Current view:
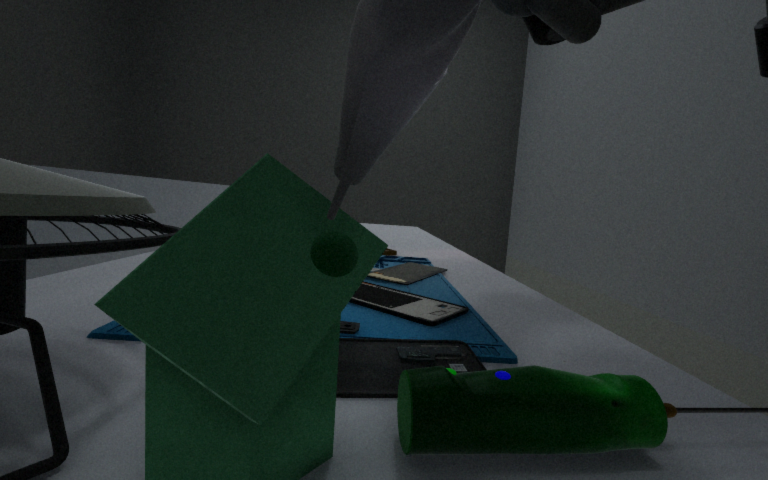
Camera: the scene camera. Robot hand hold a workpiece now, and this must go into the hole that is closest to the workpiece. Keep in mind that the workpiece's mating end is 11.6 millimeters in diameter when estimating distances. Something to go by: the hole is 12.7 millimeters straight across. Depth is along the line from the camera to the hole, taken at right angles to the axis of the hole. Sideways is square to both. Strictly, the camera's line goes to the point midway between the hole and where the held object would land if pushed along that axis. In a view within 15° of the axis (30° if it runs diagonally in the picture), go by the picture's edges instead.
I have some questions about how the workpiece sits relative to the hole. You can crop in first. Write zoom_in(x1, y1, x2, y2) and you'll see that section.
zoom_in(200, 60, 470, 330)
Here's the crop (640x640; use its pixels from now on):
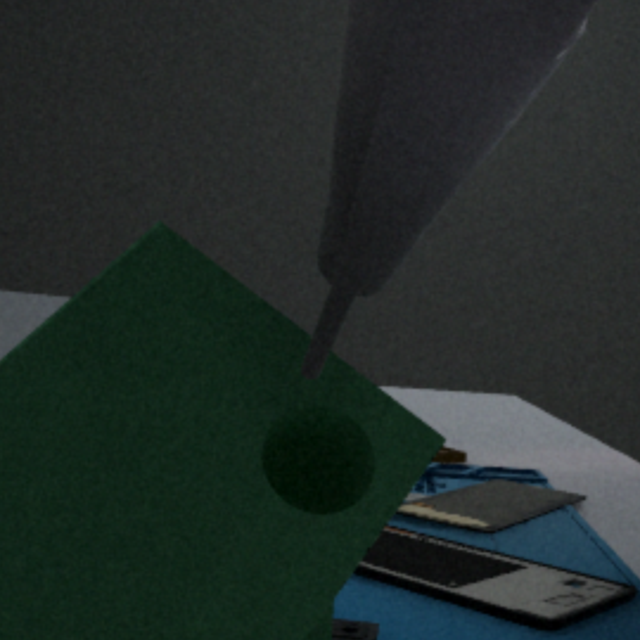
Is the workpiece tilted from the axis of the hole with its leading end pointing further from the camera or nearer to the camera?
nearer
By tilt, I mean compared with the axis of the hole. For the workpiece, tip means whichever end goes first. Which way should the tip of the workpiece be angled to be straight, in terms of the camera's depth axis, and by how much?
Away from the camera, 3°
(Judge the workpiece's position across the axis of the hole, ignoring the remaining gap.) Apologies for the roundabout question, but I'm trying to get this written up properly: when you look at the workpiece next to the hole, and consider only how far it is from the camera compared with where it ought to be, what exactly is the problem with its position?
It's too far from the camera
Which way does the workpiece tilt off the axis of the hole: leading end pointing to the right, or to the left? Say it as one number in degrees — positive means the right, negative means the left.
2
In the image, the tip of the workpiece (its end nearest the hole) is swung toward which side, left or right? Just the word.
right
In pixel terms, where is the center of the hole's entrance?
(319, 458)
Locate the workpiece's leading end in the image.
(310, 371)
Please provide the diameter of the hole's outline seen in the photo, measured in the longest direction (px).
116 px
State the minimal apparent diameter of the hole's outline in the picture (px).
105 px
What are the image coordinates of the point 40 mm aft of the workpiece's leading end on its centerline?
(444, 49)
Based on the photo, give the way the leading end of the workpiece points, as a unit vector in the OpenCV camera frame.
[-0.32, 0.45, 0.83]
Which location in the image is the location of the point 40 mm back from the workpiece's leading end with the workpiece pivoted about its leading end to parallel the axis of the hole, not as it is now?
(454, 82)
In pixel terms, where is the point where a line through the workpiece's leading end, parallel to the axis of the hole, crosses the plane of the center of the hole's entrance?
(286, 419)
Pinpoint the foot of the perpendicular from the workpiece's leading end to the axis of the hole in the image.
(347, 415)
